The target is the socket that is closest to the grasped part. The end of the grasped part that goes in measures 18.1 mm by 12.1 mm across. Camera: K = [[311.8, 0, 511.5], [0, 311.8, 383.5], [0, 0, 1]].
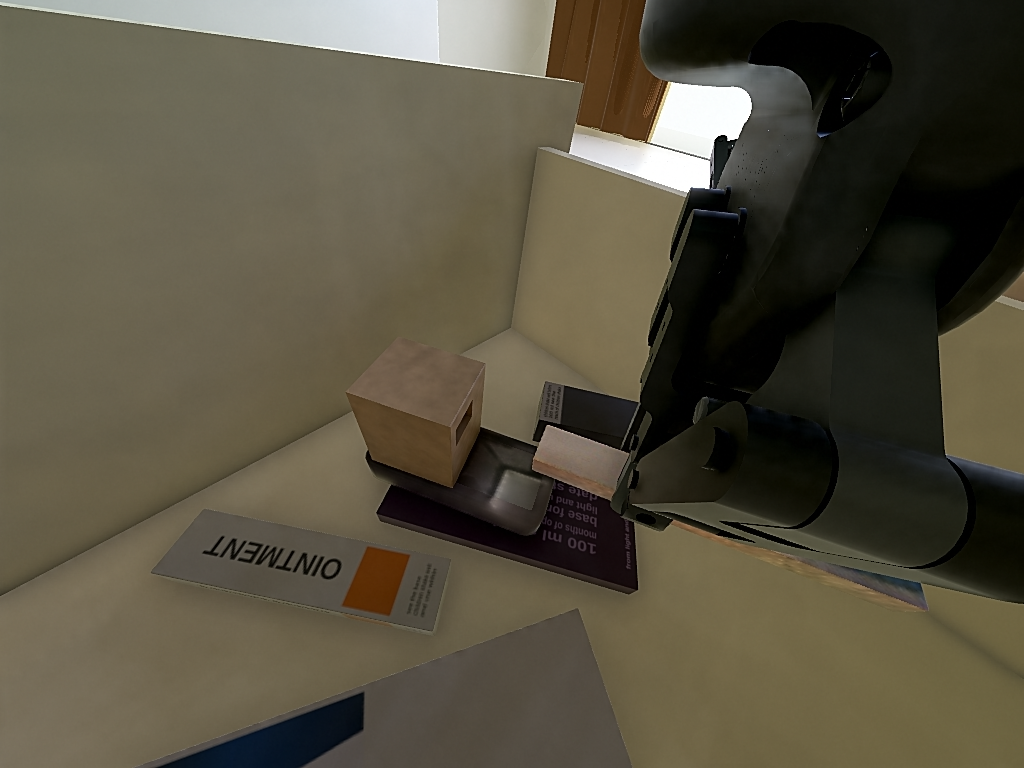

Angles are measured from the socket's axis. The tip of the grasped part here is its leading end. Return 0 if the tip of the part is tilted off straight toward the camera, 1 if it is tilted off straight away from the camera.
1
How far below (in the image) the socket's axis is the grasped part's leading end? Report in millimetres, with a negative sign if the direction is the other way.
0
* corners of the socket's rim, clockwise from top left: x=472, y=399, x=471, y=415, x=455, y=446, x=455, y=430
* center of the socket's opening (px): x=464, y=422
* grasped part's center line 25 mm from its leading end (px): x=594, y=468
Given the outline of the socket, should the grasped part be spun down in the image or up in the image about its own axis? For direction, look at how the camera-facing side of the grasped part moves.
up
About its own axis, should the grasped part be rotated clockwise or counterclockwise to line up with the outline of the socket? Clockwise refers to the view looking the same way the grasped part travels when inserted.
clockwise
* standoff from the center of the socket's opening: 36 mm
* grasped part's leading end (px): x=539, y=446
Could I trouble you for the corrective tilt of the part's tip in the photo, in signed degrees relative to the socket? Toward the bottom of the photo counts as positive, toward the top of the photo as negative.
+2°
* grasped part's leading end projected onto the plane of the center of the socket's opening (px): x=464, y=422
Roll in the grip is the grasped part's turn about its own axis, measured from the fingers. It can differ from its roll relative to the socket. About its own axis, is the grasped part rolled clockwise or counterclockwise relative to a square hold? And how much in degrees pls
counterclockwise, 11°
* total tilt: 7°
